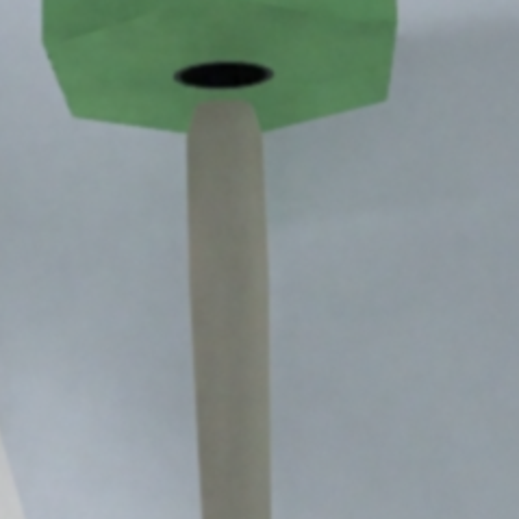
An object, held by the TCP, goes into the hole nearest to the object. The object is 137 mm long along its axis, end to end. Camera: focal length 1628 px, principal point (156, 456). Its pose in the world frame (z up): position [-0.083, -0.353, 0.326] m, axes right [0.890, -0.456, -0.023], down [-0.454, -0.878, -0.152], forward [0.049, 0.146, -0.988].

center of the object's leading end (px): (223, 100)
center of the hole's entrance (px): (223, 75)
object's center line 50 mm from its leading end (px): (233, 428)
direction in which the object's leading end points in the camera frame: [-0.02, -0.99, 0.16]
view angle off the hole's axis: 68°
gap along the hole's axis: 0.0061 m
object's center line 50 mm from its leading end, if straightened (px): (232, 429)
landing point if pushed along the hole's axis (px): (222, 61)

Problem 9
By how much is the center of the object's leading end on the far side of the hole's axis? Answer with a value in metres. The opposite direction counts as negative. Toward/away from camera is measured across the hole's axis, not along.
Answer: -0.0057

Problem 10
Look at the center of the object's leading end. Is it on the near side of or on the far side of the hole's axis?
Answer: near side

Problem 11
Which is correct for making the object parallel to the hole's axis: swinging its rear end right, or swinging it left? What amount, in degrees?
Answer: 0°

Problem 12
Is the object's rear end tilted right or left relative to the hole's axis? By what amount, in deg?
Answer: 0°

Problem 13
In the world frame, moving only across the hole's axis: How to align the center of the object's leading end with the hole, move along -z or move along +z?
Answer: -z

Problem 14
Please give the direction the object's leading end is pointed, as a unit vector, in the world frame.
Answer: [0.43, 0.90, -0.01]

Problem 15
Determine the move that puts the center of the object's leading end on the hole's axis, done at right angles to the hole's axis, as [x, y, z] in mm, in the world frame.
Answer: [0.3, -0.1, -5.7]

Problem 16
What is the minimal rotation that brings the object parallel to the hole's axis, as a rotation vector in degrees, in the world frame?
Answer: [1, 0, 0]
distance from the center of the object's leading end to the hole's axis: 0.0057 m
